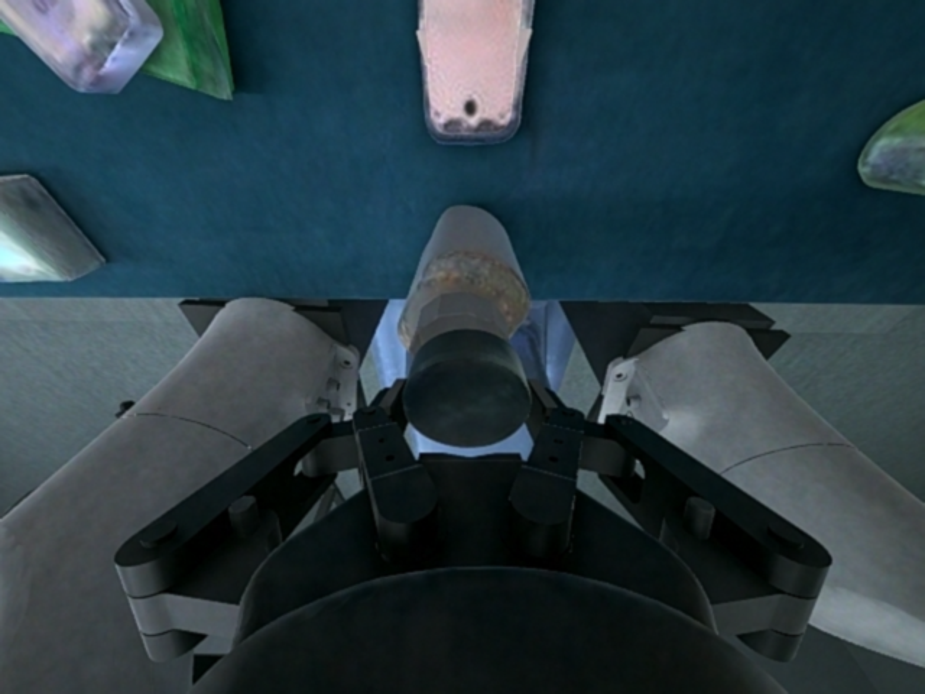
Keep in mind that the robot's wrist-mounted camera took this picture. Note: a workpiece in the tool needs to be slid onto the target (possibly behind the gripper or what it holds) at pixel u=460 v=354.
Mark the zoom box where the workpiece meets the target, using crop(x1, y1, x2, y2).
crop(350, 240, 580, 470)
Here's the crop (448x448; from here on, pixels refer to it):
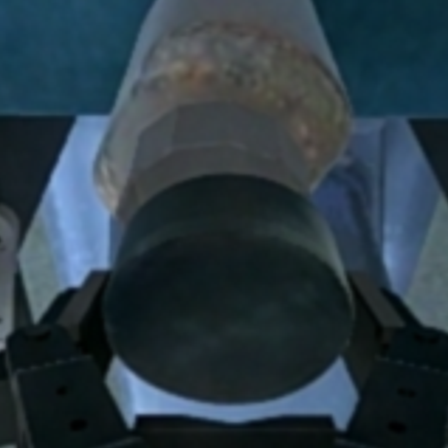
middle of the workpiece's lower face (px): x=227, y=265
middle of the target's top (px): x=215, y=223
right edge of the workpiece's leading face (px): x=336, y=267
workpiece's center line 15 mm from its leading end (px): x=228, y=303
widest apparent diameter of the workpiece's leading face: 218 px
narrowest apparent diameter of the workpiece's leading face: 167 px
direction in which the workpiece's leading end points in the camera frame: [0.01, -0.57, 0.82]
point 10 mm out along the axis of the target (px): x=214, y=248
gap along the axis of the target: 6.4 mm
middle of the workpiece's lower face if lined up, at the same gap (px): x=215, y=239
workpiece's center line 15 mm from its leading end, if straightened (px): x=227, y=306
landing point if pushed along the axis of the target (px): x=227, y=250
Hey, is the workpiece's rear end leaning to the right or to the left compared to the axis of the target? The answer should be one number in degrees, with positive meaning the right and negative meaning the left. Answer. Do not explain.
0
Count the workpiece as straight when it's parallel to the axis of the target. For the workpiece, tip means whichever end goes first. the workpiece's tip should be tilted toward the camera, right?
yes
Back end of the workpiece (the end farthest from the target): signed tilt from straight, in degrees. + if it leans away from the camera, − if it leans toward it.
-4°
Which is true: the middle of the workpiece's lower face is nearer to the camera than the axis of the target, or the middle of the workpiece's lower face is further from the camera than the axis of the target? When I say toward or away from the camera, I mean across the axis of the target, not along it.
further
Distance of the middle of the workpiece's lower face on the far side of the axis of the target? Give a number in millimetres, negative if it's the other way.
10.0
